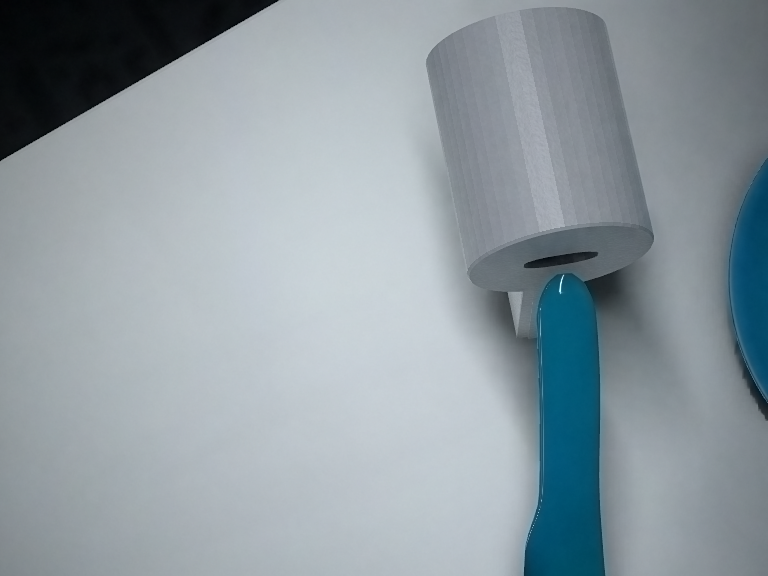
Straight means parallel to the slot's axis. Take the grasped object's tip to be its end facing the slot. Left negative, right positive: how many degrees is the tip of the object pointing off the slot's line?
11°
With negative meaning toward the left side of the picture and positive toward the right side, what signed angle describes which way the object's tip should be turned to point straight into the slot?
-11°
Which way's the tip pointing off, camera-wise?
Toward the camera.
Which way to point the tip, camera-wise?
Away from the camera.
